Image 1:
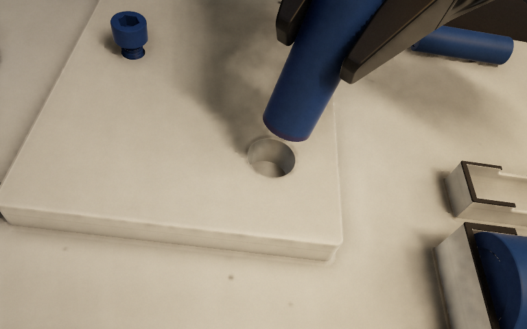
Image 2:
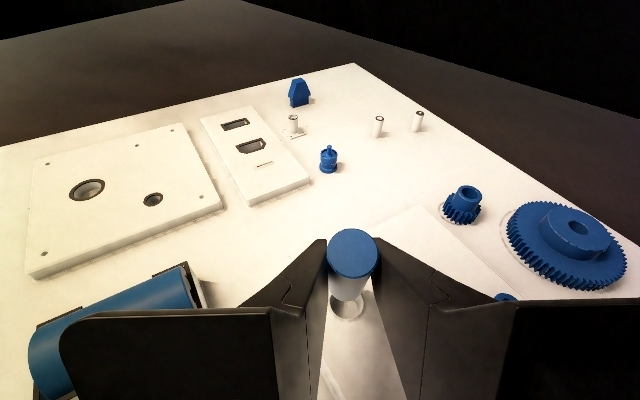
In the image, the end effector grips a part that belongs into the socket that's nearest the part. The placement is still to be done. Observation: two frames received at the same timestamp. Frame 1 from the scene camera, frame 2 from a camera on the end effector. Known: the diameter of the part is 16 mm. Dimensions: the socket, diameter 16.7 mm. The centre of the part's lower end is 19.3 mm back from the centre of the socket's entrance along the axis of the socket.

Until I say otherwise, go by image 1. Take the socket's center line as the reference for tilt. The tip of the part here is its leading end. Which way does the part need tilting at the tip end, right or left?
Right
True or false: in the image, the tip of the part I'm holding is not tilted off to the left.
False
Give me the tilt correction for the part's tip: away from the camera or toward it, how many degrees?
Away from the camera, 13°
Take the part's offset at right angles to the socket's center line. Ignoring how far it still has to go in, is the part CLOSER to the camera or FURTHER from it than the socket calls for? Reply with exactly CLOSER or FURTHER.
CLOSER
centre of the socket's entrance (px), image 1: (271, 157)
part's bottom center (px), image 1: (286, 125)
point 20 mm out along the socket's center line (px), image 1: (281, 118)
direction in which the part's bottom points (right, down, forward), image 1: [-0.33, 0.69, 0.64]
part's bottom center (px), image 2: (345, 283)
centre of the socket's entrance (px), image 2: (346, 302)
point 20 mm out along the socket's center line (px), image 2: (350, 284)
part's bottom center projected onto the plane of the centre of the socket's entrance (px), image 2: (342, 300)
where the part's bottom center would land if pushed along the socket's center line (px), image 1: (275, 161)
